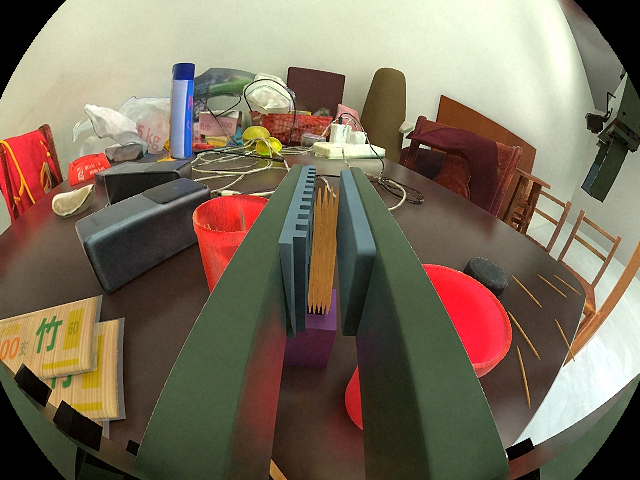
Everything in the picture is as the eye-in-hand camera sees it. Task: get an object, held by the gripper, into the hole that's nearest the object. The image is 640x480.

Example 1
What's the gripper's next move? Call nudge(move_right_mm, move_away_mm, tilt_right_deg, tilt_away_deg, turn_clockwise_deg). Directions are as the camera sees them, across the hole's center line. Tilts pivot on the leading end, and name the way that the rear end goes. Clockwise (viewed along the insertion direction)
nudge(-2.3, 4.2, 4, 2, 1)
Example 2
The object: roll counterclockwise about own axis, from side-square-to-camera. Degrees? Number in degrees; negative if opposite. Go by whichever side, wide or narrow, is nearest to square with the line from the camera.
1.6
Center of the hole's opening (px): (314, 310)
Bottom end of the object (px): (318, 312)
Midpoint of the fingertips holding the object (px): (325, 200)
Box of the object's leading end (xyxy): [309, 310, 327, 315]
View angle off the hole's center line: 42.1 degrees
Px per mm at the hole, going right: 2.0
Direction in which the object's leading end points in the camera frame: [-0.05, 0.84, 0.54]
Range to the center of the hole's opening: 12.0 cm
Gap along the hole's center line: 3 mm
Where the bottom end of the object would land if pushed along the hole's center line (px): (317, 317)
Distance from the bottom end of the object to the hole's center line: 5 mm
